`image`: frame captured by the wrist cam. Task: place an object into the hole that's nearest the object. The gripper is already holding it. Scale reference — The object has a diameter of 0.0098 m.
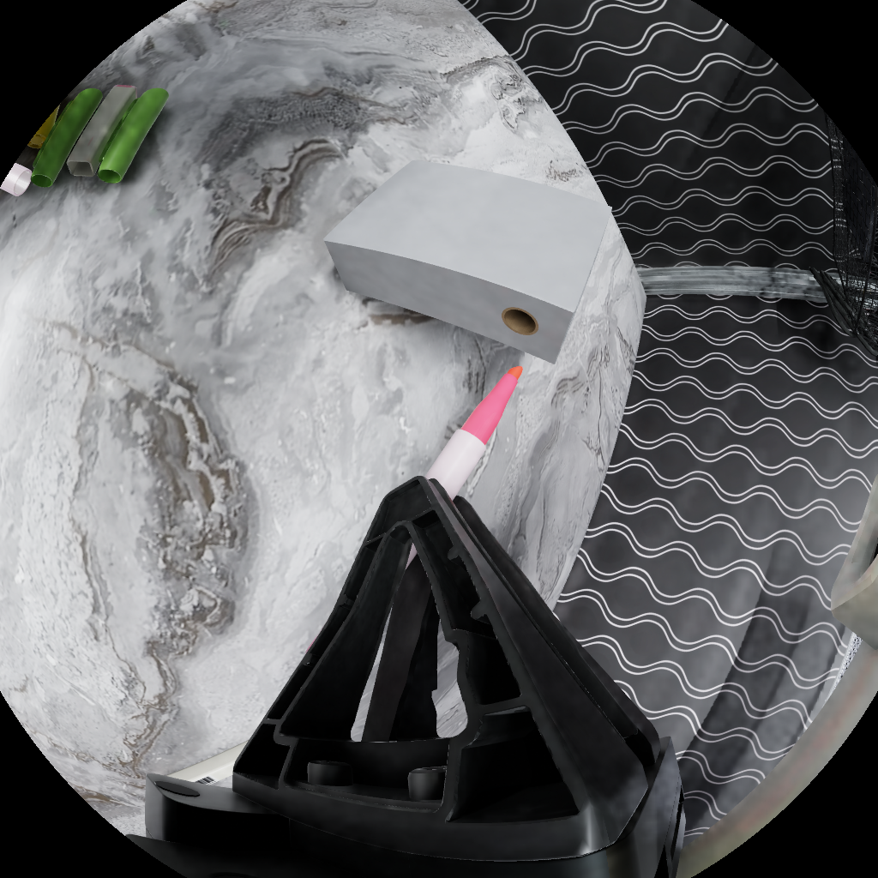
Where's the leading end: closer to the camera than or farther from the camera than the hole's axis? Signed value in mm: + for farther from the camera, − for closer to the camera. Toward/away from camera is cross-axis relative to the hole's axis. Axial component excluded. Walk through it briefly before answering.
Leading end at (518, 366), hole at (519, 321)
Gap along the axis ≈ 13.1 mm
Pushed straight in, it lands at (533, 335)
Its miss has a component of 6.1 px farther from the camera
Scale that way ≈ 1.88 px/mm
Offset = 6.1 / 1.88 = 3.2 mm
Answer: +3.2

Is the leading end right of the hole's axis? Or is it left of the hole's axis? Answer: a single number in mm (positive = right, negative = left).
+5.7

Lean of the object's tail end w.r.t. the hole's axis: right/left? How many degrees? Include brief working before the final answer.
Leading end at (518, 366)
30 mm back along its center line: (465, 447)
If it were straight, that would be at (475, 452)
The difference has a component of 11.2 px left
At about 3.68 px/mm, that's 11.2 / 3.68 = 3.0 mm
Its tail end leans asin(3.0 / 30) = 6° that way, so its leading end points right
Answer: 6 degrees left
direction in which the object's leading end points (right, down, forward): [0.55, -0.80, 0.22]
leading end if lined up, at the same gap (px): (503, 352)
